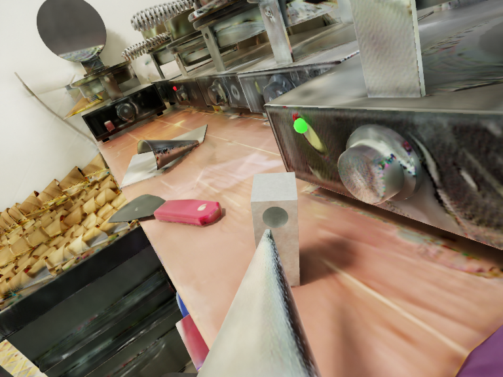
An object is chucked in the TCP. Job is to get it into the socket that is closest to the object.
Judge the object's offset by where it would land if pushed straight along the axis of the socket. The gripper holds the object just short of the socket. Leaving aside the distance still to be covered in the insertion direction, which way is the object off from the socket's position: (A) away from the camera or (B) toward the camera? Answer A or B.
B

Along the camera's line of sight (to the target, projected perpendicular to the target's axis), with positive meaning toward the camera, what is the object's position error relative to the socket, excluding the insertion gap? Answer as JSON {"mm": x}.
{"mm": 4}

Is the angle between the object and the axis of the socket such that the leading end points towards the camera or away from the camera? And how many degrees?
1.1 deg away

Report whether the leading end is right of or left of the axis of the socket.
Left

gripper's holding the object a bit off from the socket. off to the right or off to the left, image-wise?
to the left
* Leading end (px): [268, 229]
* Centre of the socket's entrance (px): [275, 217]
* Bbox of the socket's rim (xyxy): [262, 206, 288, 227]
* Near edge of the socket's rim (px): [275, 206]
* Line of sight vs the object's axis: 36.0 deg
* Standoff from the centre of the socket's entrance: 19 mm
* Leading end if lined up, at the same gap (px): [275, 236]
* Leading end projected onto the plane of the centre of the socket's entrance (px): [269, 211]
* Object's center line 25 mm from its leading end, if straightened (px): [267, 260]
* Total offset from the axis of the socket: 6 mm
